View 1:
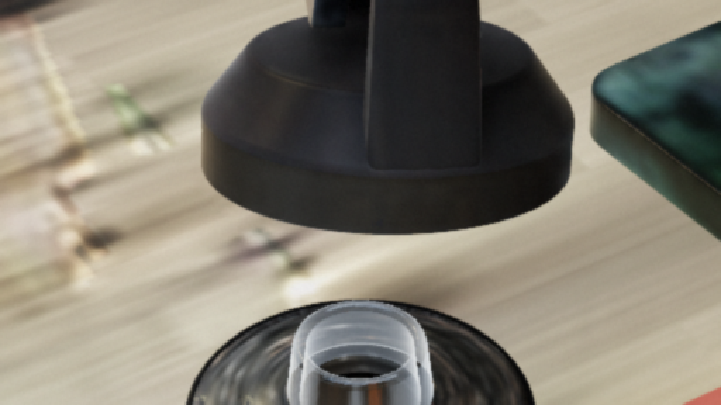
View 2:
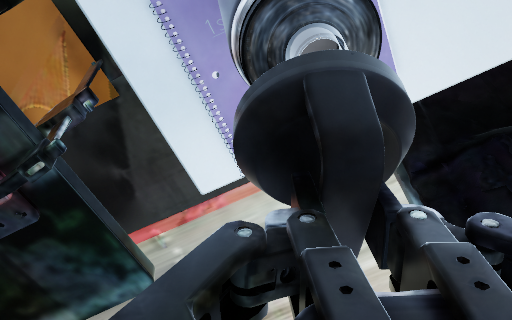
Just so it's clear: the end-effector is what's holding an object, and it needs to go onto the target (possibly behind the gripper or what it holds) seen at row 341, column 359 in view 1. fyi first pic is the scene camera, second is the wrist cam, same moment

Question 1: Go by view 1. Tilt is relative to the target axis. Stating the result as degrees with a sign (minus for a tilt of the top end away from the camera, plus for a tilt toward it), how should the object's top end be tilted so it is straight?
+14.8°
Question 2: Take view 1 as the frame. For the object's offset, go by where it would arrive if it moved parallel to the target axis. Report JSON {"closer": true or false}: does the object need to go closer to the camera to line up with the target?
{"closer": true}
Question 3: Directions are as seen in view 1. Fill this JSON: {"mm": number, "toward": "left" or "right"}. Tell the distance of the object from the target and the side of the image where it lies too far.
{"mm": 5.7, "toward": "right"}
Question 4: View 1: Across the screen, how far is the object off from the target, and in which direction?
5.7 mm to the right
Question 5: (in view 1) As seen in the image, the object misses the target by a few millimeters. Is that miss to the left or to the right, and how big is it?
To the right, 5.7 mm
